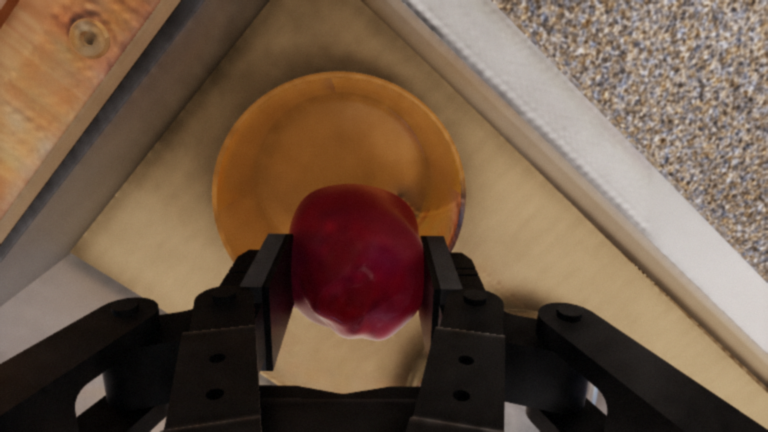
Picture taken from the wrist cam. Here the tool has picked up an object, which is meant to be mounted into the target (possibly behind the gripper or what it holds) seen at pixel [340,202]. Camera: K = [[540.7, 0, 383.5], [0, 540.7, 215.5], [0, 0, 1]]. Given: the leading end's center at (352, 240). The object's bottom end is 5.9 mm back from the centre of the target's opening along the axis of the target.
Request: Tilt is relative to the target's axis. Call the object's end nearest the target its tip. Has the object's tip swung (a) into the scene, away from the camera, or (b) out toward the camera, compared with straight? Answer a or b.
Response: b

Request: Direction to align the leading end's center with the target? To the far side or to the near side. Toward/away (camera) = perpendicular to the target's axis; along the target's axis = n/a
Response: near side

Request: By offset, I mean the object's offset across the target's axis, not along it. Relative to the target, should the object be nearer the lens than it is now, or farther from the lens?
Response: Nearer

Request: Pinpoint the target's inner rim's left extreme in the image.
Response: (217, 201)

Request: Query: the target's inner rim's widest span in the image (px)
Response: 241 px

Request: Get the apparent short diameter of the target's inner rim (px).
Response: 230 px

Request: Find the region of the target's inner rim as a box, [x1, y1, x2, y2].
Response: [218, 78, 459, 308]

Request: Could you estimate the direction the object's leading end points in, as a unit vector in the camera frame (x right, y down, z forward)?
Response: [-0.16, -0.38, 0.91]

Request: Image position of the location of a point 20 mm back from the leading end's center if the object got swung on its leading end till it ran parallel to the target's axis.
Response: (353, 264)

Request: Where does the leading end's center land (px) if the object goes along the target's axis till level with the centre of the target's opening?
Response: (352, 234)
